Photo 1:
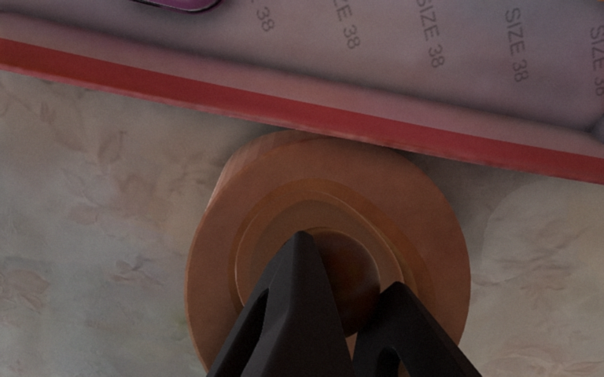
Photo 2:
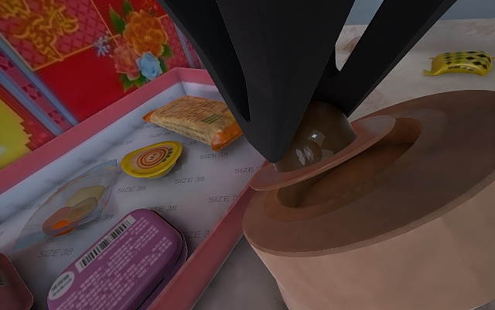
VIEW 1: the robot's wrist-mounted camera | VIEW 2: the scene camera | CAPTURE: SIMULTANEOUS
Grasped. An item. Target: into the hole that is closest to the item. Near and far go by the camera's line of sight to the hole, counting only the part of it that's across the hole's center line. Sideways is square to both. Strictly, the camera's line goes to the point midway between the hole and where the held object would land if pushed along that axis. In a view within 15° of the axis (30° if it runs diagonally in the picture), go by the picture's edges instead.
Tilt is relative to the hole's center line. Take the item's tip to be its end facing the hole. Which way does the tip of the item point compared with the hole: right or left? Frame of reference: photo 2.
Left
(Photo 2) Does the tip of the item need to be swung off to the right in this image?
Yes.
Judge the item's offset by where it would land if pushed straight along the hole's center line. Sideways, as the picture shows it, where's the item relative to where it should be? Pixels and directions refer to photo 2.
Too far left
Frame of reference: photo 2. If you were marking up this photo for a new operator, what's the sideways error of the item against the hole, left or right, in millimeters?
Left, 5 mm
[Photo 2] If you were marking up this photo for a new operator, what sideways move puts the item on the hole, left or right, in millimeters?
Right, 5 mm
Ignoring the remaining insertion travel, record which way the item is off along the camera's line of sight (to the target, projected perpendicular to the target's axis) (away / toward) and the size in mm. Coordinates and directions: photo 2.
Toward, 4 mm
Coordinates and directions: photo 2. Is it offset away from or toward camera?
Toward
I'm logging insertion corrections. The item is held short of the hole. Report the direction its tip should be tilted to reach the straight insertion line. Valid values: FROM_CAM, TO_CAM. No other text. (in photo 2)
FROM_CAM
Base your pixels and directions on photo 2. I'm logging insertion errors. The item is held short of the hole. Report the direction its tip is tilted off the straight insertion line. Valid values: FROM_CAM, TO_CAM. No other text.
TO_CAM
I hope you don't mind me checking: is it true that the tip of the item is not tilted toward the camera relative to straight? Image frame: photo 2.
No
